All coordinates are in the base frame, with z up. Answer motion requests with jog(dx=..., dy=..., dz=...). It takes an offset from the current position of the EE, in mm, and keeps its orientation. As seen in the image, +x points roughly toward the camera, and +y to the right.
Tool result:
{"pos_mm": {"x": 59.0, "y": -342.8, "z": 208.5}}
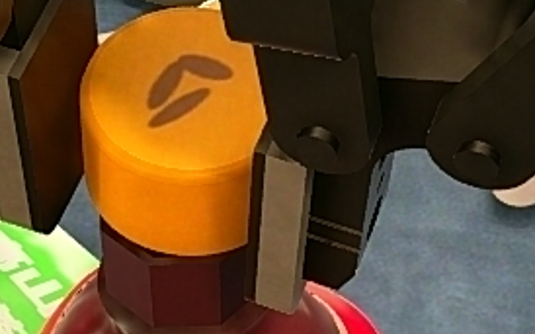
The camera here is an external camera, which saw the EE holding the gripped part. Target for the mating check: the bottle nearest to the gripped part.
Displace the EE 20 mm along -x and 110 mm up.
jog(dx=-20.0, dy=0.0, dz=110.0)
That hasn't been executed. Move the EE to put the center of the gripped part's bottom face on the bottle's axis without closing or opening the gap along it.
jog(dx=2.2, dy=-1.6, dz=0.0)
